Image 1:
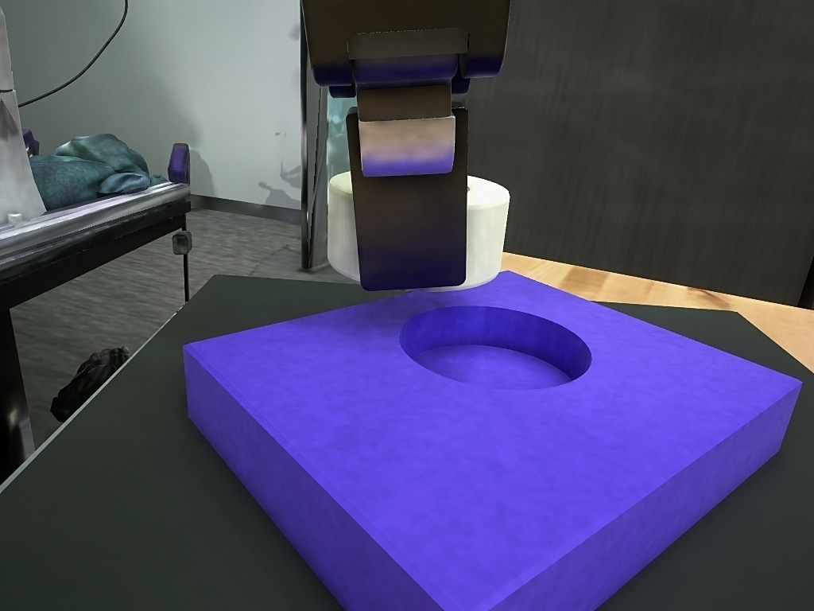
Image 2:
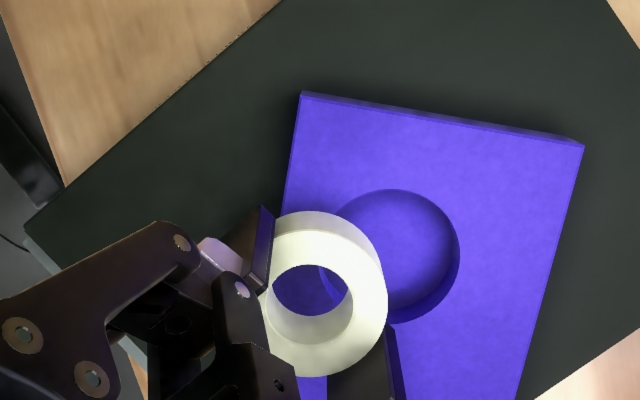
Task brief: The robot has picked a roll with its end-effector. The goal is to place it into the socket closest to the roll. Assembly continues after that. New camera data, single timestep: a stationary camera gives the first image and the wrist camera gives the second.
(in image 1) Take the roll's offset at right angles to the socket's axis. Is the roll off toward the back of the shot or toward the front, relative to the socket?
Toward the back
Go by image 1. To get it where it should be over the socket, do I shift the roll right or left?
right
